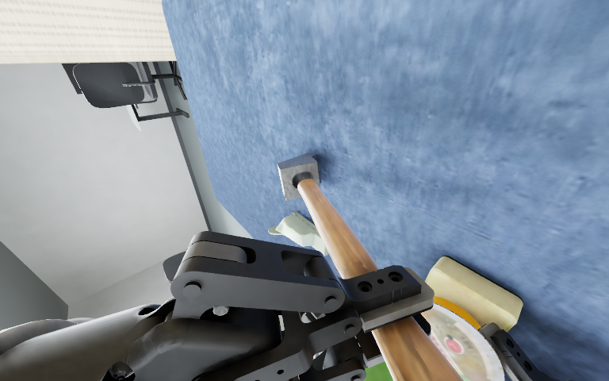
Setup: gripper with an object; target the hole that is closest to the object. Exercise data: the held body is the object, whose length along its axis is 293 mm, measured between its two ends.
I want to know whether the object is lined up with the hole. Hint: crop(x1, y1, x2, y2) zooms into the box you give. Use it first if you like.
crop(250, 150, 350, 250)
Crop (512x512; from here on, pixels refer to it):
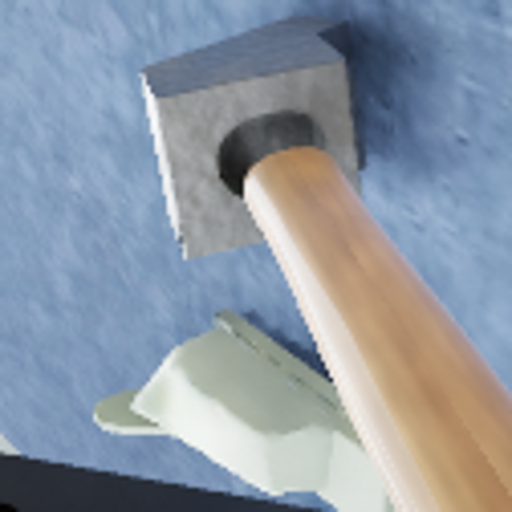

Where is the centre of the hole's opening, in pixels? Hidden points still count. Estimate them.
(272, 156)

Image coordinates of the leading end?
(291, 182)

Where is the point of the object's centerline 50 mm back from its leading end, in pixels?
(333, 252)

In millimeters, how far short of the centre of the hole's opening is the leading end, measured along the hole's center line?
Unclear from this far: about 9 to 41 mm. A closer look would settle it.

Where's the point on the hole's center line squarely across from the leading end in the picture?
(286, 175)

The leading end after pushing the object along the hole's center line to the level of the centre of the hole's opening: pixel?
(277, 162)

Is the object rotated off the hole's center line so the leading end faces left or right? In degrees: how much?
right, 2°

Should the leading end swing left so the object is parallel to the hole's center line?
yes

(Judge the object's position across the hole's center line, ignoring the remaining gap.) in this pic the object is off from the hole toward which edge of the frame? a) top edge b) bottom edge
b
